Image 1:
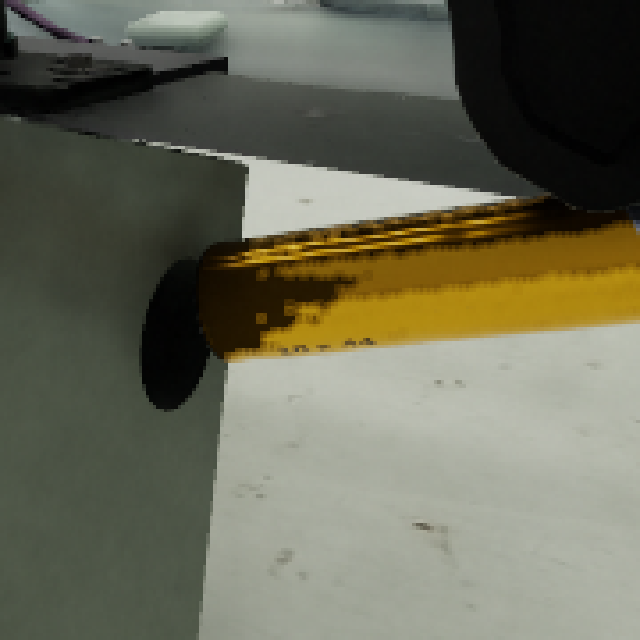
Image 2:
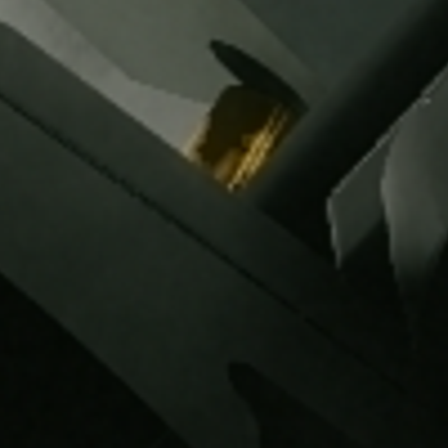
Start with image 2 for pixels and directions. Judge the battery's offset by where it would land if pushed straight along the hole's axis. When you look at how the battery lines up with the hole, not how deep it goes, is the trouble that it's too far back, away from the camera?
No
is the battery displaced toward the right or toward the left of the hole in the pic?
toward the right
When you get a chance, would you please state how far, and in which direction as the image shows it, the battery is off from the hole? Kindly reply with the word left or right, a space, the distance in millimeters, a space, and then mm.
right 2.6 mm
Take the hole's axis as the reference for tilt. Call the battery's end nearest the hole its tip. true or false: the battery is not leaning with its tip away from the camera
false
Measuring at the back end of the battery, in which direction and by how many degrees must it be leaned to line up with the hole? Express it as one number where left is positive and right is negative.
+5°
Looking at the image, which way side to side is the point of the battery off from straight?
Left
